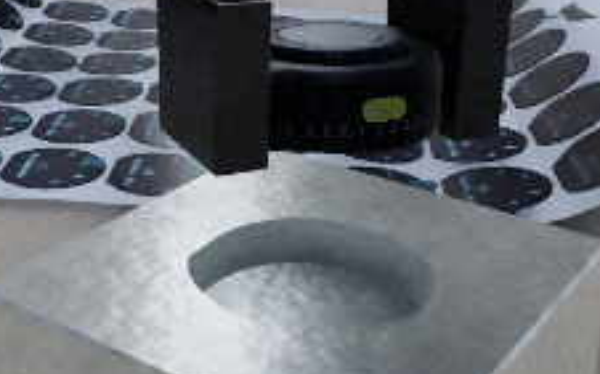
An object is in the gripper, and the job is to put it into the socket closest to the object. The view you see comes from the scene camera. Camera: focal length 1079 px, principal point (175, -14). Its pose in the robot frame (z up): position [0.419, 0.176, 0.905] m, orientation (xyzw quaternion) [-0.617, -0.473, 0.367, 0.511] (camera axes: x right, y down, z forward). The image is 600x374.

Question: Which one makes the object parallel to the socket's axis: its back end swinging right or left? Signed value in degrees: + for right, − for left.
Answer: 3
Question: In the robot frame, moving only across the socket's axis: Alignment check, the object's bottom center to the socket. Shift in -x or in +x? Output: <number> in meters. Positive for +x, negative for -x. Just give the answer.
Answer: 0.0037
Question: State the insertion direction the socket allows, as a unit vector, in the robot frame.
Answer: [0.00, 0.00, -1.00]
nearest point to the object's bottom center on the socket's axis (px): (319, 132)
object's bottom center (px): (323, 122)
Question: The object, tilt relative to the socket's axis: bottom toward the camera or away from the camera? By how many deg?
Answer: toward, 2°
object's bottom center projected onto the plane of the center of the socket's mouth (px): (314, 255)
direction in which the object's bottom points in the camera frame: [0.01, 0.99, 0.16]
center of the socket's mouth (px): (310, 268)
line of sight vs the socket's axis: 64°
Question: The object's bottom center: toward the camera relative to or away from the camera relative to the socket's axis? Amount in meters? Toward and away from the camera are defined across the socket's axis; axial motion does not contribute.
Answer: away, 0.0043 m
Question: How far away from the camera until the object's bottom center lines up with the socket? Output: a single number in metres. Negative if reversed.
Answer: -0.0043
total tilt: 4°
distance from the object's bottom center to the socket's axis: 0.0043 m
